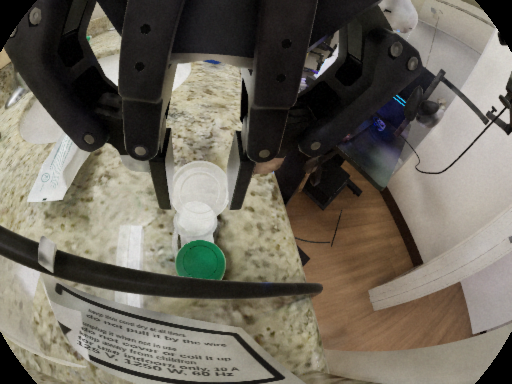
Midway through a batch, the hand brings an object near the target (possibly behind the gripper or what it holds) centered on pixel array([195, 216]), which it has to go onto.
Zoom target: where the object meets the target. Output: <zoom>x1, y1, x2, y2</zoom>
<zoom>150, 130, 280, 260</zoom>
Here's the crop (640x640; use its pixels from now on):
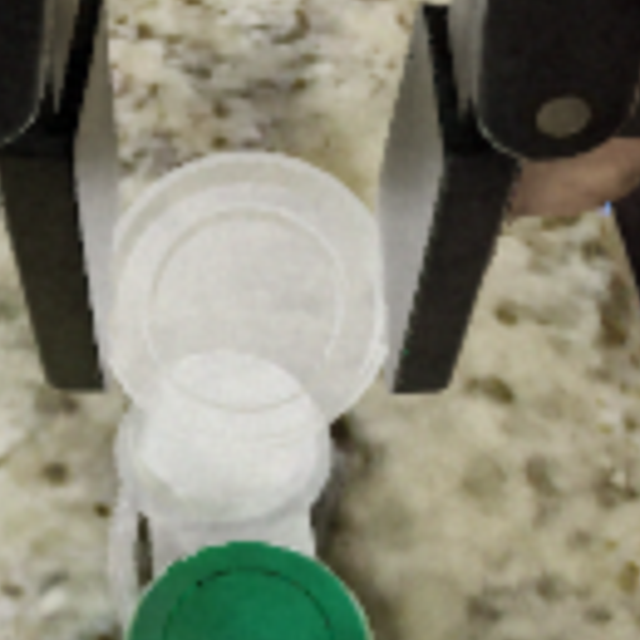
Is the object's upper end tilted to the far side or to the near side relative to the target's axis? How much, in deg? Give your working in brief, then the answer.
If it were straight, the object would be seen about 36° from end-on
It's seen about 15° from end-on
Its upper end leans 36 - 15 = 21° to the near side, so its leading end points to the far side
Final answer: Near side, 21°
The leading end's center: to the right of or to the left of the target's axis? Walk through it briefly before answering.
Leading end at (245, 311), target at (223, 424)
Gap along the axis ≈ 34.5 mm
Pushed straight on, it lands at (241, 456)
Its miss has a component of 17.8 px right
Scale that way ≈ 7.05 px/mm
Offset = 17.8 / 7.05 = 2.5 mm
Final answer: Right
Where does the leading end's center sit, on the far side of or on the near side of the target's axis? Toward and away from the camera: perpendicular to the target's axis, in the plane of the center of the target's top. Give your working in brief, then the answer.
Leading end at (245, 311), target at (223, 424)
Gap along the axis ≈ 34.5 mm
Pushed straight on, it lands at (241, 456)
Its miss has a component of 31.3 px to the near side
Scale that way ≈ 6.27 px/mm
Offset = 31.3 / 6.27 = 5.0 mm
Final answer: Near side
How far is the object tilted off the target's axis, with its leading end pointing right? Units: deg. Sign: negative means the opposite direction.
0
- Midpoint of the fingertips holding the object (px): (246, 320)
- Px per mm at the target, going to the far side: 6.2
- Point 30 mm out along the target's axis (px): (223, 298)
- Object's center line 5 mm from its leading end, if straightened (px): (246, 283)
